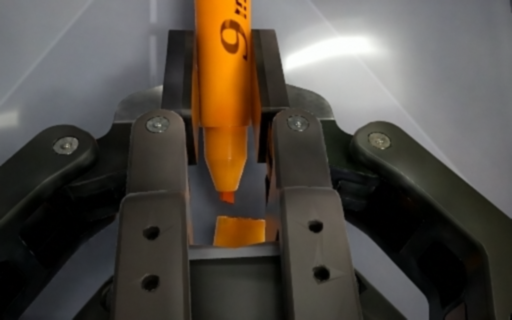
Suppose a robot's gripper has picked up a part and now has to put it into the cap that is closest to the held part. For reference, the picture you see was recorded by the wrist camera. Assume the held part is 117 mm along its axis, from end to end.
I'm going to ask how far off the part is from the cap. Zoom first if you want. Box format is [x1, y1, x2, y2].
[160, 90, 300, 230]
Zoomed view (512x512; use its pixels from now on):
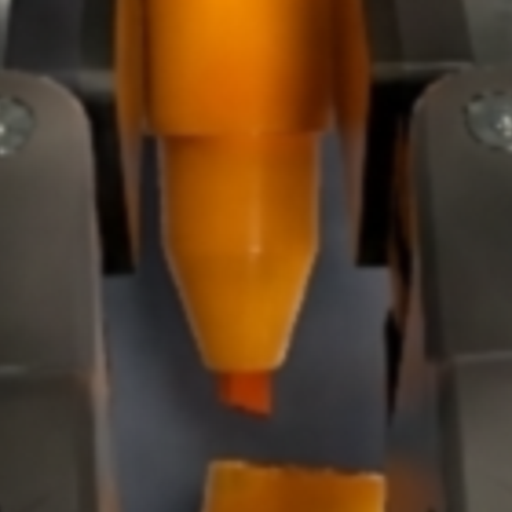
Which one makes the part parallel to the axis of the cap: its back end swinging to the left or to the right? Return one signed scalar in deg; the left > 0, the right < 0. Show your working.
Leading end at (249, 418)
30 mm back along its center line: (242, 88)
If it were straight, that would be at (279, 98)
The difference has a component of 35.7 px to the left
At about 10.94 px/mm, that's 35.7 / 10.94 = 3.3 mm
Its back end leans asin(3.3 / 30) = 6° that way, so its leading end points to the right
Answer: -6
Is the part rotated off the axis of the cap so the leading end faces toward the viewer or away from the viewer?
Away
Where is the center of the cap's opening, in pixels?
(297, 469)
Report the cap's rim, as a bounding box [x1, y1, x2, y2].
[223, 462, 372, 476]
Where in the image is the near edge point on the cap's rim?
(299, 471)
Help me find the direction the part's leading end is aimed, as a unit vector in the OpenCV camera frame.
[0.01, 0.99, 0.11]
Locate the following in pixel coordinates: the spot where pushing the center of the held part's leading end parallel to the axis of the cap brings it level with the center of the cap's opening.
(245, 464)
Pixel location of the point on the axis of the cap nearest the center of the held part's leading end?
(301, 423)
